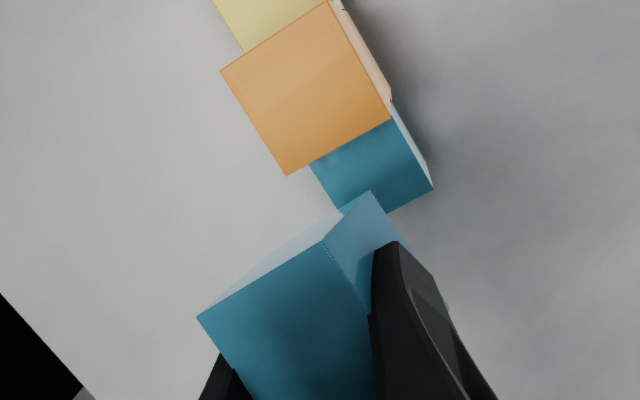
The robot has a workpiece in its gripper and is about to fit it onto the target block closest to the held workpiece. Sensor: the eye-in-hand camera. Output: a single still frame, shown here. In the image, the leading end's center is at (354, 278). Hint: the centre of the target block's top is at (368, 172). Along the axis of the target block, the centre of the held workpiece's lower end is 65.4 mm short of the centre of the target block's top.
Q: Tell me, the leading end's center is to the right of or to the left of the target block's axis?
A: Left
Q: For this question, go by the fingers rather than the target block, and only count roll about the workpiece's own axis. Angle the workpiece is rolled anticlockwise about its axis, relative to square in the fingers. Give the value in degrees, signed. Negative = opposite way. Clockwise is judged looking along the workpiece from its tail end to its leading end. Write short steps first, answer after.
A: Across its leading end, its midline runs from (315, 223) to (391, 333)
Square in the fingers, that would run from (320, 220) to (386, 335)
So it's rolled about 6° anticlockwise
Final answer: +6
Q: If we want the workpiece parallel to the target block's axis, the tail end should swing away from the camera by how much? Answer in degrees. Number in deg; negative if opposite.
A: +3
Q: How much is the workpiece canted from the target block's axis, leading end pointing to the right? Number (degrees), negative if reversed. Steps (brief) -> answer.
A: Leading end at (354, 278)
30 mm back along its center line: (319, 332)
If it were straight, that would be at (346, 343)
The difference has a component of 28.3 px to the left
At about 4.2 px/mm, that's 28.3 / 4.2 = 6.7 mm
Its tail end leans asin(6.7 / 30) = 13° that way, so its leading end points to the right
Final answer: +13
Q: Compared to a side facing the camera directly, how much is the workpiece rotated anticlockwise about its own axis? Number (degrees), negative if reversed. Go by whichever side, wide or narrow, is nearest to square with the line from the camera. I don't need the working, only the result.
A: -25
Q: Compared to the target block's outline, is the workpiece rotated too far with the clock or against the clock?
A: against
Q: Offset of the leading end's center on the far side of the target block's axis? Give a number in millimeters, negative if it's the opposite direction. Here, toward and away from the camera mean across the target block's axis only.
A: +12.5
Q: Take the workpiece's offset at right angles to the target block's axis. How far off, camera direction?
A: 12.5 mm too far from the camera.
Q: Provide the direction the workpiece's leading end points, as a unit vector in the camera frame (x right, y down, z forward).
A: [0.34, -0.28, 0.90]
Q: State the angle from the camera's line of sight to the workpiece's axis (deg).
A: 31°
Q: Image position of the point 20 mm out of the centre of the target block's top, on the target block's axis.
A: (366, 188)
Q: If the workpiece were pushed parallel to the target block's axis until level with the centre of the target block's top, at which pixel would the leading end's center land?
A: (362, 200)
